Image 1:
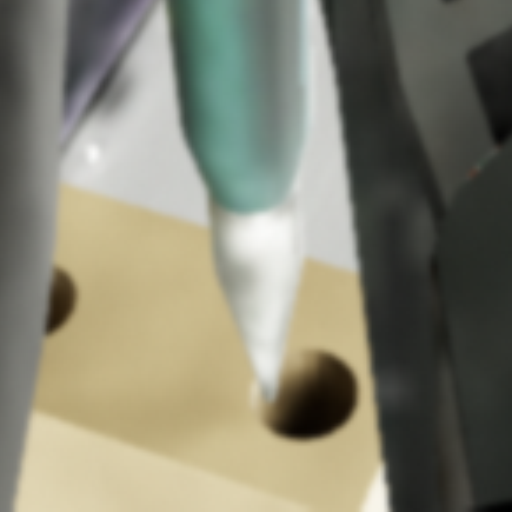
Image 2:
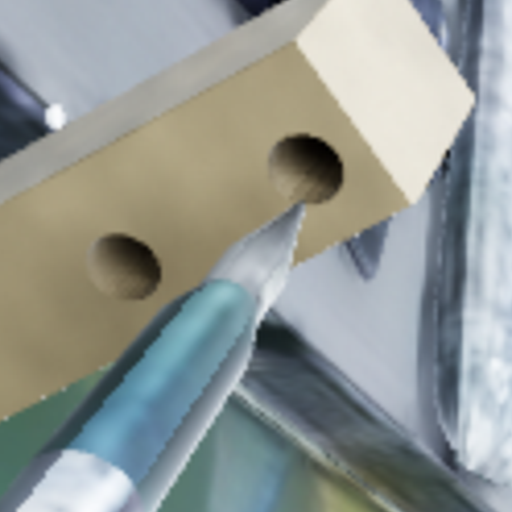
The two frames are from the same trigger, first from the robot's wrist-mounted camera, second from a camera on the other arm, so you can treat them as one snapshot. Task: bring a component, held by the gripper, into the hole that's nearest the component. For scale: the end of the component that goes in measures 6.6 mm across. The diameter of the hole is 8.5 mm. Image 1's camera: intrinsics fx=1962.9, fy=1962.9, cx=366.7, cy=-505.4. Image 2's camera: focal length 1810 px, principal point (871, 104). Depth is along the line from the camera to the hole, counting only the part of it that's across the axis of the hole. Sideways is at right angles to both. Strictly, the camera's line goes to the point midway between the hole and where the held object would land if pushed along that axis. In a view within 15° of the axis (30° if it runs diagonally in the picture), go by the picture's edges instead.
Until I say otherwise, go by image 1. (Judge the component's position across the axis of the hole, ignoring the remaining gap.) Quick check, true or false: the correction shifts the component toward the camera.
False
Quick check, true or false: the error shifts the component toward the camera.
True
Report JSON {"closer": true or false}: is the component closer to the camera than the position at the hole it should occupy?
{"closer": true}
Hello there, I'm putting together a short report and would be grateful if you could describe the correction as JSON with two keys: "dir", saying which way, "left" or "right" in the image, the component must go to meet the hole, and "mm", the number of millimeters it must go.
{"dir": "right", "mm": 3}
